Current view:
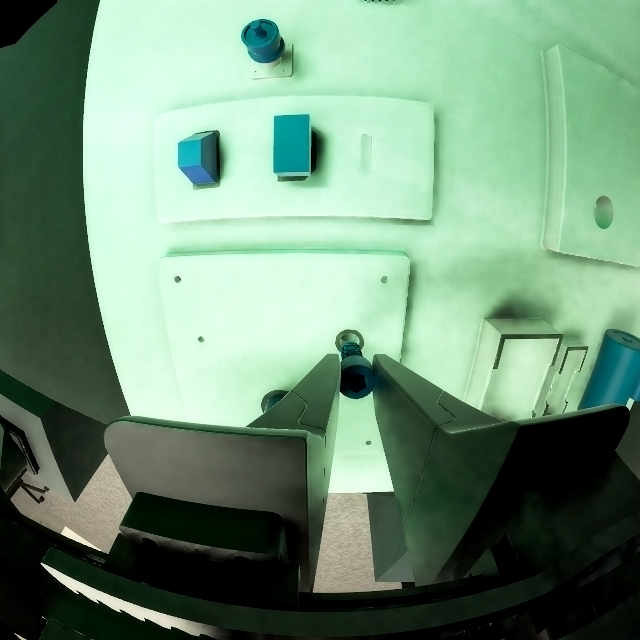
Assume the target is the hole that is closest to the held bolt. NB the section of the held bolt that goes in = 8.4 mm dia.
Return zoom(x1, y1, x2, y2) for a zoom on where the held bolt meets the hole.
zoom(290, 300, 400, 410)
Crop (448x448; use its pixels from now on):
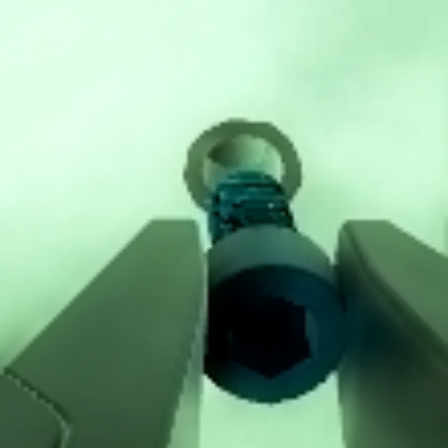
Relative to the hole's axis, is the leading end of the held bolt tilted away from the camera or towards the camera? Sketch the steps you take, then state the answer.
Leading end at (247, 206)
20 mm back along its center line: (261, 295)
If it were straight, that would be at (260, 313)
The difference has a component of 17.8 px towards the camera
At about 9.83 px/mm, that's 17.8 / 9.83 = 1.8 mm
Its rear end leans asin(1.8 / 20) = 5° that way, so its leading end points away from the camera
Final answer: away
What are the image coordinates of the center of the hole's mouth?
(242, 172)
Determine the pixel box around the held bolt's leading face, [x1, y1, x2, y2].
[205, 168, 288, 244]
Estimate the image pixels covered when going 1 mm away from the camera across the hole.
8.2
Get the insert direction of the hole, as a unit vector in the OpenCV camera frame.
[0.03, -0.37, 0.93]
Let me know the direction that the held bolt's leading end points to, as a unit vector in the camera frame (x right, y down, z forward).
[0.03, -0.29, 0.96]
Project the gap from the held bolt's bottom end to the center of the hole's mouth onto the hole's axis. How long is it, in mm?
12.2 mm
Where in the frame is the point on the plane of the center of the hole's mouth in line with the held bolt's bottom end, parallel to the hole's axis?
(240, 154)
